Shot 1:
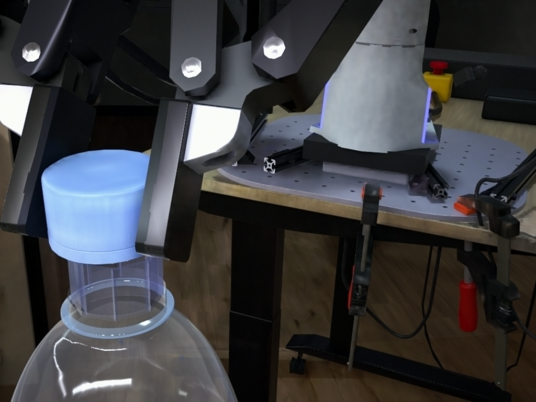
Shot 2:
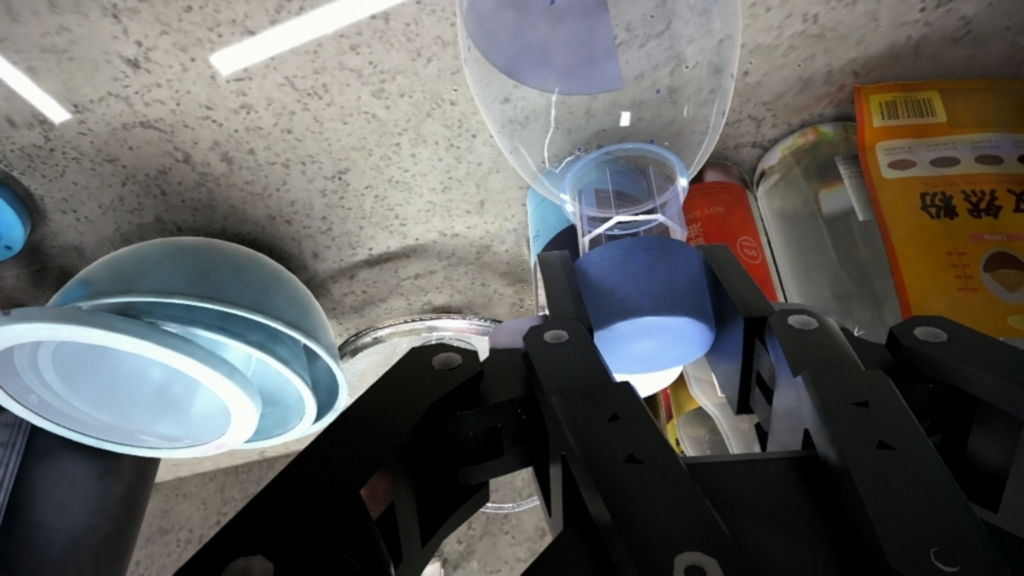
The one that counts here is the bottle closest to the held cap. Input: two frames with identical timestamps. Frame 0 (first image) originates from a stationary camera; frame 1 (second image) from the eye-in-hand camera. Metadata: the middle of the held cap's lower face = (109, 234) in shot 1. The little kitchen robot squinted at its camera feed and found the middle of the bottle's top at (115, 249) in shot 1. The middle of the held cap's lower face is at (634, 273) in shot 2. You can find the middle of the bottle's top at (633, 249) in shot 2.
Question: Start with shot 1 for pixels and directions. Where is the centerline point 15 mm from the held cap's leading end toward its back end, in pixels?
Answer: (104, 182)
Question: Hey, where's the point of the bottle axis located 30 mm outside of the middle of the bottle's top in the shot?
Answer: (109, 140)
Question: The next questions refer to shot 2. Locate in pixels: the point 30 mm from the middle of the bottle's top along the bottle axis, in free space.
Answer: (652, 366)
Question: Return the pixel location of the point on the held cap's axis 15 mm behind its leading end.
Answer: (643, 333)
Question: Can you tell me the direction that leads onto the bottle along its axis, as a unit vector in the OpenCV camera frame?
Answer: [-0.04, -0.82, 0.58]
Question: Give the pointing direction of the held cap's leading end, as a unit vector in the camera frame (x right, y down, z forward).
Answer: [-0.05, -0.86, 0.51]
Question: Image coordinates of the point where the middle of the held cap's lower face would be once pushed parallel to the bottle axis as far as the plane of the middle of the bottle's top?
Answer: (631, 255)
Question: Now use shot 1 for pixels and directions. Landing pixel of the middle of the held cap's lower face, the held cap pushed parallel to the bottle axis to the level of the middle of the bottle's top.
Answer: (111, 252)
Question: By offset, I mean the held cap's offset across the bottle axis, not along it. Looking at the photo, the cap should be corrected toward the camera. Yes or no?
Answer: No
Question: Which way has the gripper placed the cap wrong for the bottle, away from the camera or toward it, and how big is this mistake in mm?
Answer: Toward the camera, 2 mm.
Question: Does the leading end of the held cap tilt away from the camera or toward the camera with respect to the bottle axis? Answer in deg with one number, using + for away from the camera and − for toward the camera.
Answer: +5
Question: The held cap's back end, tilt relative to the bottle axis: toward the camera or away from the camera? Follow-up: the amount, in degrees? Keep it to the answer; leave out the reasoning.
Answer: toward, 5°
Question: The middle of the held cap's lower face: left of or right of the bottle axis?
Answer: left
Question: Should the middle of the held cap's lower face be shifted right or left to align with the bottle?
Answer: right
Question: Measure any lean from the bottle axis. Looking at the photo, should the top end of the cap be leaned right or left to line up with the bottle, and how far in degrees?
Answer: Right, 2°
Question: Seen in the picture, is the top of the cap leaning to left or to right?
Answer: left
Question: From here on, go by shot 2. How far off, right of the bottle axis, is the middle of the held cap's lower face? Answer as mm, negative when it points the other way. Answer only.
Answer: -1
